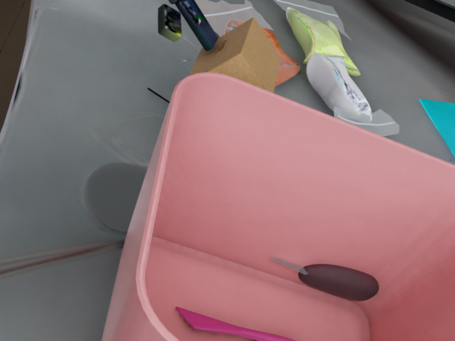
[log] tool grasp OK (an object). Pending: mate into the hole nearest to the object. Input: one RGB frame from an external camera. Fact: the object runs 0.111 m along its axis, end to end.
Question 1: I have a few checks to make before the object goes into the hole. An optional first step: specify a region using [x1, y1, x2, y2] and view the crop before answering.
[170, 0, 270, 100]
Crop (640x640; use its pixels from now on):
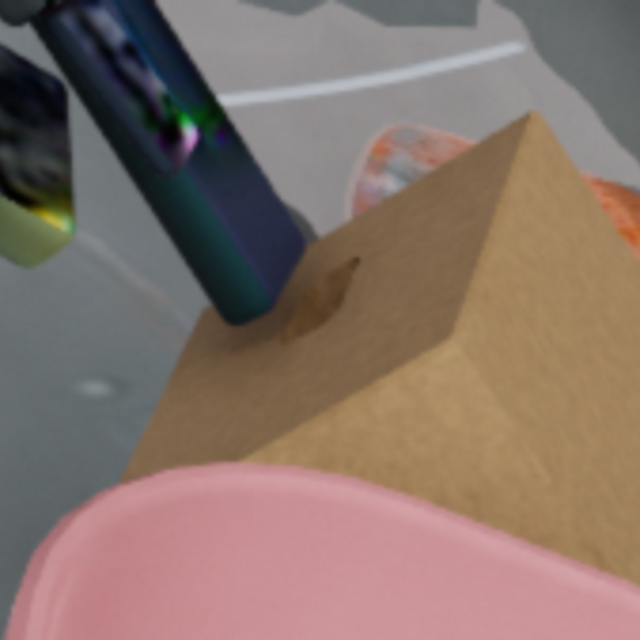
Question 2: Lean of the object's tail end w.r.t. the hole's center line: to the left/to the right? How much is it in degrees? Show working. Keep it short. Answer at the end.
Leading end at (272, 293)
20 mm back along its center line: (155, 106)
If it were straight, that would be at (145, 112)
The difference has a component of 11.2 px to the right
At about 11.24 px/mm, that's 11.2 / 11.24 = 1.0 mm
Its tail end leans asin(1.0 / 20) = 3° that way, so its leading end points to the left
Answer: 3° right
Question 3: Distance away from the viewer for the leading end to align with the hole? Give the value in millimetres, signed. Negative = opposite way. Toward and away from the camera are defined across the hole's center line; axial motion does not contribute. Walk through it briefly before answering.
Leading end at (272, 293), hole at (320, 302)
Gap along the axis ≈ 3.0 mm
Pushed straight in, it lands at (291, 319)
Its miss has a component of 2.5 px away from the viewer
Scale that way ≈ 2.53 px/mm
Offset = 2.5 / 2.53 = 1.0 mm
Answer: -1.0
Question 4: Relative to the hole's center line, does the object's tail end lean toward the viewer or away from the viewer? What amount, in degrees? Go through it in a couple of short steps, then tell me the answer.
If it were straight, the object would be seen about 77° from end-on
It's seen about 76° from end-on
Its tail end leans 77 - 76 = 1° toward the viewer, so its leading end points away from the viewer
Answer: 1° toward
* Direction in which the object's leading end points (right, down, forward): [0.52, 0.76, 0.39]
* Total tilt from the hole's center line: 3°
